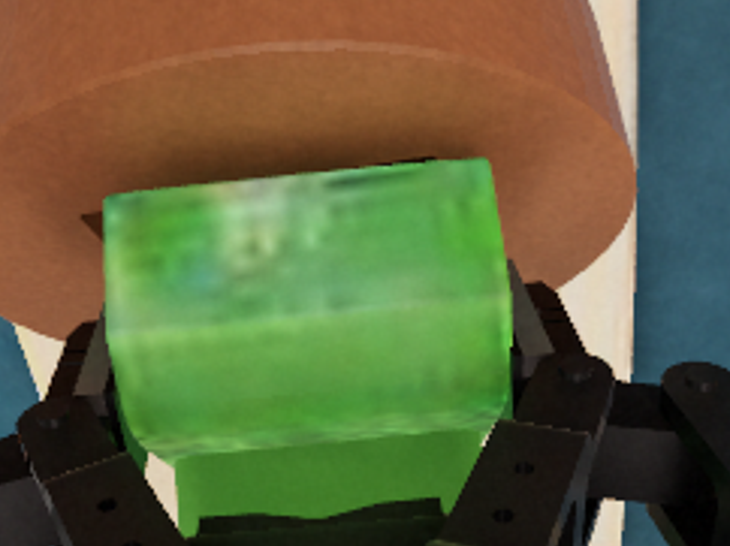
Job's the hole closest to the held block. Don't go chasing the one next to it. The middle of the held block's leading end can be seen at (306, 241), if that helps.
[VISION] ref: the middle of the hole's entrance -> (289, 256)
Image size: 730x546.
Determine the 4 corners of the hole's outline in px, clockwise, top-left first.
(77, 215), (436, 155), (458, 288), (184, 329)
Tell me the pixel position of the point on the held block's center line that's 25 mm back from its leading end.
(317, 370)
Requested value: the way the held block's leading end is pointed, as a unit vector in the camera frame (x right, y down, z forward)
[-0.11, -0.94, 0.31]
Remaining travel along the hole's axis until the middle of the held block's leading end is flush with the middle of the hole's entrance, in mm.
3.0 mm
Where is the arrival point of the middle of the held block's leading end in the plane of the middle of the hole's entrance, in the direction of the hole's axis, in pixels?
(304, 226)
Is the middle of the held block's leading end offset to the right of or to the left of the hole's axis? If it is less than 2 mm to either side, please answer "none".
right
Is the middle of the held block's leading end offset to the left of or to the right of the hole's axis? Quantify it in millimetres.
3.5 mm right
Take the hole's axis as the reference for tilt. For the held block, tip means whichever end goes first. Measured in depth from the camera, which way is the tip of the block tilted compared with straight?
Toward the camera
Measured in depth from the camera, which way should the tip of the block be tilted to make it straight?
Away from the camera
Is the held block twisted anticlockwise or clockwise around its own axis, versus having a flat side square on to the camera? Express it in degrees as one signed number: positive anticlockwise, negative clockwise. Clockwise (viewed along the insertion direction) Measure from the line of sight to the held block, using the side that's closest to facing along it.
+2
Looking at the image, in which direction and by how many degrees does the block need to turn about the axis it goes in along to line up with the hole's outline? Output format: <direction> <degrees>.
counterclockwise 8
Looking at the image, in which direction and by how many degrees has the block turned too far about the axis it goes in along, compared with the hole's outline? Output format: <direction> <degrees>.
clockwise 8
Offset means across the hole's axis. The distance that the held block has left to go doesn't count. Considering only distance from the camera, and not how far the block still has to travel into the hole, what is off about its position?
It is too close to the camera
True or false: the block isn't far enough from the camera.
True
